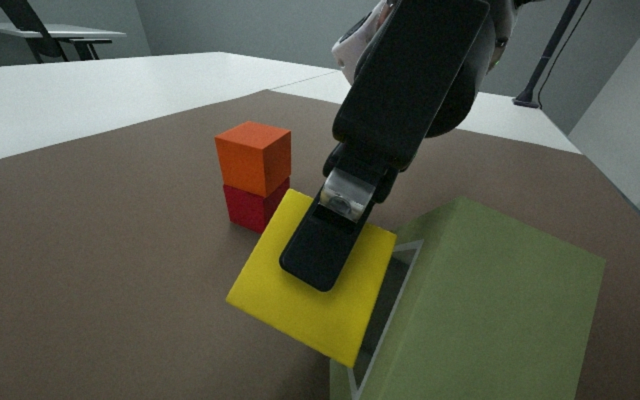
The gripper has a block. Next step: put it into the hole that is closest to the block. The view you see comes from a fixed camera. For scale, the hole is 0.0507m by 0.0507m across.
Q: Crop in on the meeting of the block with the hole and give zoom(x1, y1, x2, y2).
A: zoom(240, 170, 470, 400)
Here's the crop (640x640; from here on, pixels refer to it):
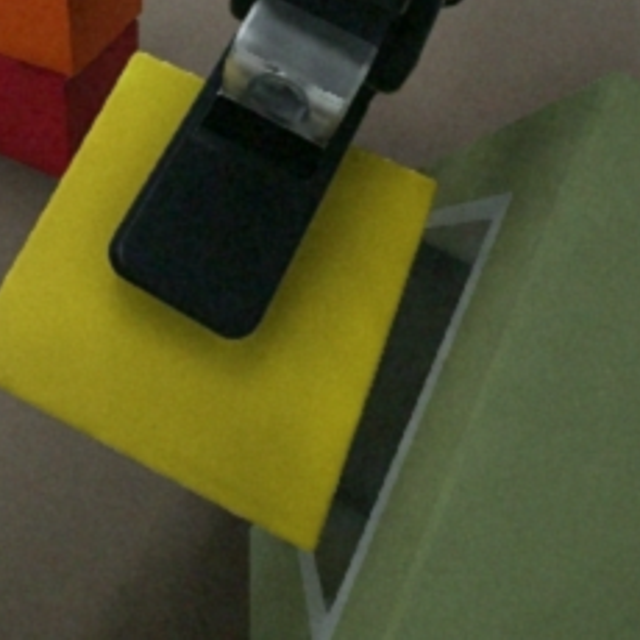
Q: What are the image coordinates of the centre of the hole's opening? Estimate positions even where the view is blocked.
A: [377, 370]
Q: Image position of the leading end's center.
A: [347, 350]
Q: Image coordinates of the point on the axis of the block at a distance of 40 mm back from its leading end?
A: [127, 244]
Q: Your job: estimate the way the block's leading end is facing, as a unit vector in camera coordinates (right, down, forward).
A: [0.91, 0.40, -0.14]
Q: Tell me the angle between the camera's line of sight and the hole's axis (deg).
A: 77 degrees
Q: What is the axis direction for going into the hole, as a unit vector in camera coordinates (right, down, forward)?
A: [0.89, 0.44, -0.15]
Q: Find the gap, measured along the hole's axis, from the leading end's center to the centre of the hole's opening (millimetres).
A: 5 mm
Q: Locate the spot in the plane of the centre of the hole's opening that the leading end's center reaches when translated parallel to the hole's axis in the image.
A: [377, 367]
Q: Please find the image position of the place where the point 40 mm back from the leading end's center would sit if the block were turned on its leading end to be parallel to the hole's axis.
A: [133, 234]
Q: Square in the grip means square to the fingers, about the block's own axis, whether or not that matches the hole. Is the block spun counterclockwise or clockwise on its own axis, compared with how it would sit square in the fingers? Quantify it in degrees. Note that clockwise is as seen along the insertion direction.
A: Counterclockwise, 2 degrees
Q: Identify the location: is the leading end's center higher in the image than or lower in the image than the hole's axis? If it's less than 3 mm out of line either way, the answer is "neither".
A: neither
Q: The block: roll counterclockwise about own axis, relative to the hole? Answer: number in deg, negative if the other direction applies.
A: 9
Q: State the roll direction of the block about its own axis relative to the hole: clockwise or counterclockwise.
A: Counterclockwise
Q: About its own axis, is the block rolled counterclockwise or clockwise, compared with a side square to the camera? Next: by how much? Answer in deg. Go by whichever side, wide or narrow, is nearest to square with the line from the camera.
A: Counterclockwise, 5 degrees
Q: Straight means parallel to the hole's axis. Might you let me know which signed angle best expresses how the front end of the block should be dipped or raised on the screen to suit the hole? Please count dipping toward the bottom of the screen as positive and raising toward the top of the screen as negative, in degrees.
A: +3°
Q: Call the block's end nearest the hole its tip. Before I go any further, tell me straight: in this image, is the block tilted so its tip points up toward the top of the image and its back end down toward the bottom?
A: Yes
